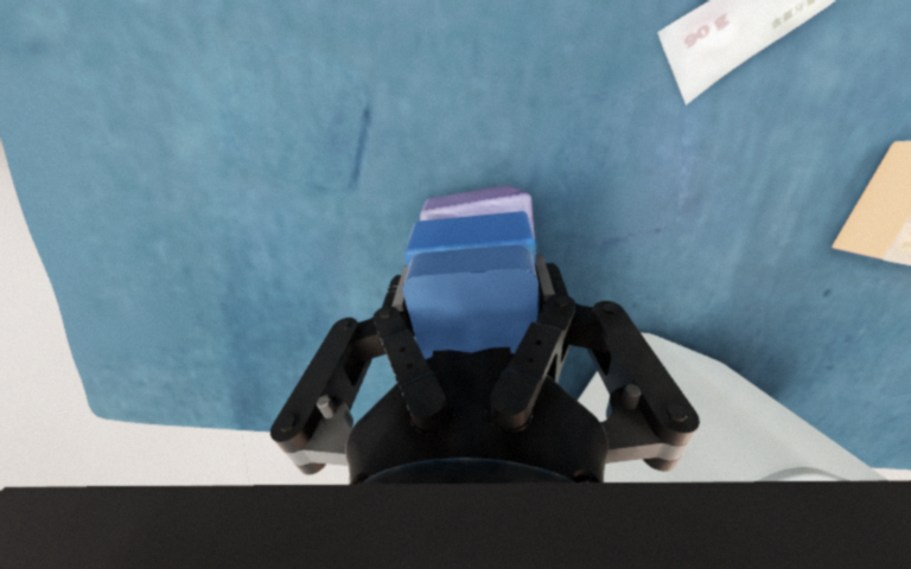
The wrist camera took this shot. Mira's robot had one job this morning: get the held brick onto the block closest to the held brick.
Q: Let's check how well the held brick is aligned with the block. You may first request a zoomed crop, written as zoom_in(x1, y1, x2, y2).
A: zoom_in(330, 100, 610, 380)
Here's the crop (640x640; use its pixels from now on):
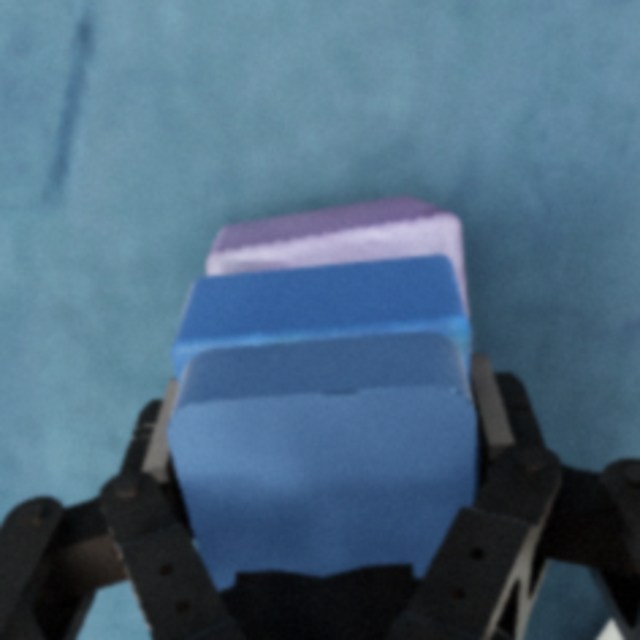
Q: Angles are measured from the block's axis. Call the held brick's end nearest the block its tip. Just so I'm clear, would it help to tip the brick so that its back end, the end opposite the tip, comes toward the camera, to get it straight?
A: Yes
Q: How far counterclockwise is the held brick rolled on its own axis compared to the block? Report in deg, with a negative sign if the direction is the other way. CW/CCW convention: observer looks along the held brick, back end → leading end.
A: -2
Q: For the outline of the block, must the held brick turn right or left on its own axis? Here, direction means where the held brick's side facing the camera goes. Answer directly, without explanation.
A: Left
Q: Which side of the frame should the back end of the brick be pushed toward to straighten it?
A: Right
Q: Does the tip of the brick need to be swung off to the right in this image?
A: No.
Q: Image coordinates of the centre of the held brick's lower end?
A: [331, 375]
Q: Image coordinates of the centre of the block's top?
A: [349, 359]
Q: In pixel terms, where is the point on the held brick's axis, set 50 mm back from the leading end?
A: [329, 504]
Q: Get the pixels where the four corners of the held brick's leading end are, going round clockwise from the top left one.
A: [189, 276], [453, 251], [453, 460], [232, 474]
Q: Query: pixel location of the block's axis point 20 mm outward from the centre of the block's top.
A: [357, 380]
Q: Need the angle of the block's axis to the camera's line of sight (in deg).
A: 17°
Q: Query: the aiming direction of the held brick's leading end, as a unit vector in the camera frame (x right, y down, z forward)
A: [0.05, -0.59, 0.80]
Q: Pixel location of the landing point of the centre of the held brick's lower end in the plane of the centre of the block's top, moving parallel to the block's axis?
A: [326, 359]
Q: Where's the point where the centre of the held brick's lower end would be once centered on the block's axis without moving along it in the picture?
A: [355, 374]
